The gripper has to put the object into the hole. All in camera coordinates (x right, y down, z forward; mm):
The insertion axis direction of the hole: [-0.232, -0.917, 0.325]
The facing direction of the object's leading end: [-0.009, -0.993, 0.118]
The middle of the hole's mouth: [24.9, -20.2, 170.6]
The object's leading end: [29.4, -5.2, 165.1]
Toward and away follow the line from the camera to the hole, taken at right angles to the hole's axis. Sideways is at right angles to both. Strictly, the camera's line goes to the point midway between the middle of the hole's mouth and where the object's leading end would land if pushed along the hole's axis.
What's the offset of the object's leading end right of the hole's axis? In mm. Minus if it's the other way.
0.7

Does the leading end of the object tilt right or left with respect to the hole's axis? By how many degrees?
right, 15 degrees

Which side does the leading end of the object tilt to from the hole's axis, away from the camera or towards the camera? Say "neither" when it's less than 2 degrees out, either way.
towards
